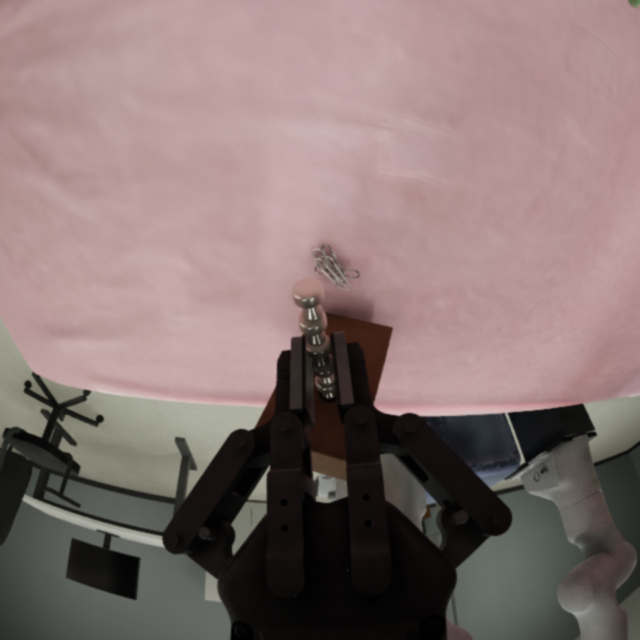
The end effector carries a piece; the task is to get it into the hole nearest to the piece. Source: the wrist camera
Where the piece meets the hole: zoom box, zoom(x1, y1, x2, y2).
zoom(280, 340, 380, 440)
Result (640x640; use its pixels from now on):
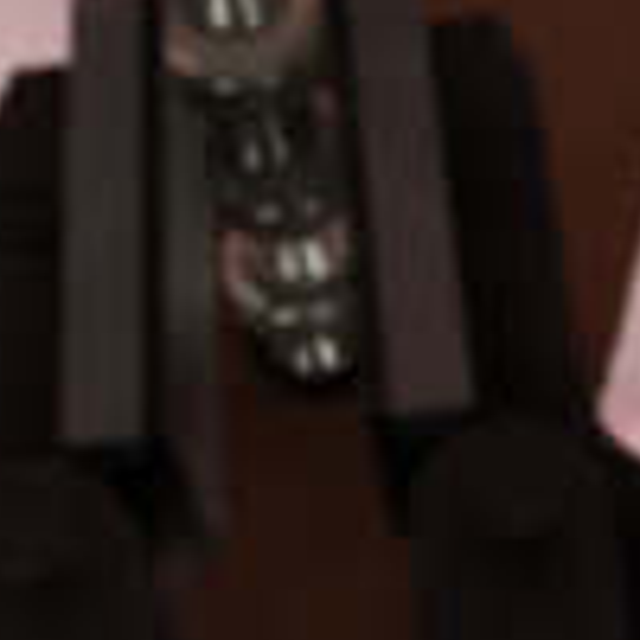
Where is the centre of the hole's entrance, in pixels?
[322, 332]
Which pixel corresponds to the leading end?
[317, 341]
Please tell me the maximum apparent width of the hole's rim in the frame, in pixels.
153
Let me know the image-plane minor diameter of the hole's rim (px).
126
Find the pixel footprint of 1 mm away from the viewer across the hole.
9.1
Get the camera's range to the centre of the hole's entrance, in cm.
19.1 cm
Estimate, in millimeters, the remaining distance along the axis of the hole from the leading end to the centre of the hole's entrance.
5.3 mm
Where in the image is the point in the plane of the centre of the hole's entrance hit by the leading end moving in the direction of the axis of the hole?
[315, 372]
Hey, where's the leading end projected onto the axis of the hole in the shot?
[323, 300]
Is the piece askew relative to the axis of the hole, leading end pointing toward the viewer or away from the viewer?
away
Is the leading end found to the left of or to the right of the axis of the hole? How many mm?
0.5 mm left
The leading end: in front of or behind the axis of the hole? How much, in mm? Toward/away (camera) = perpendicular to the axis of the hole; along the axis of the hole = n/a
4.4 mm in front
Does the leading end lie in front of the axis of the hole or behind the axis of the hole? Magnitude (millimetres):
4.4 mm in front
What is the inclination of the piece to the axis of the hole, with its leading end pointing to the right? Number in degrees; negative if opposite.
7
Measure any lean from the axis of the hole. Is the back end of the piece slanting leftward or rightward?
It slants leftward.
